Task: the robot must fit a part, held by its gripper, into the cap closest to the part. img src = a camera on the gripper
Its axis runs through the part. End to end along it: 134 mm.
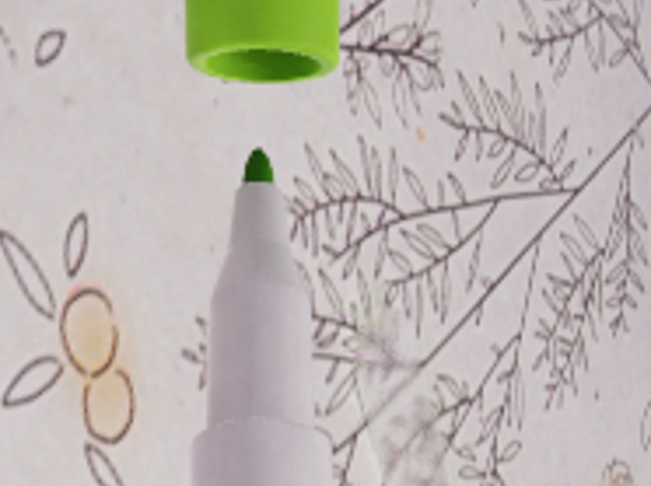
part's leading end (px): [258, 148]
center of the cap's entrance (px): [262, 64]
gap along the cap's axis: 5.2 mm
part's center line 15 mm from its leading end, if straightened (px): [259, 354]
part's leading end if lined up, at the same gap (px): [263, 137]
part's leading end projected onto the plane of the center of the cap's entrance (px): [257, 76]
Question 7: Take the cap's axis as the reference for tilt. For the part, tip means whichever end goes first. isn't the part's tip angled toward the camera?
no
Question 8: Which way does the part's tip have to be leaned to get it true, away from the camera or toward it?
Toward
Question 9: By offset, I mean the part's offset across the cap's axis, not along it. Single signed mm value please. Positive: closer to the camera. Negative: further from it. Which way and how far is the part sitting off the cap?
-3.8
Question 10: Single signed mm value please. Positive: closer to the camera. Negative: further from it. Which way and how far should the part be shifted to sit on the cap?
3.8
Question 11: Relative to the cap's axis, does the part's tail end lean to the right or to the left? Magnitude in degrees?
0°
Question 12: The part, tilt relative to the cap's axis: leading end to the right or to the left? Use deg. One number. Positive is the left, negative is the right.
0
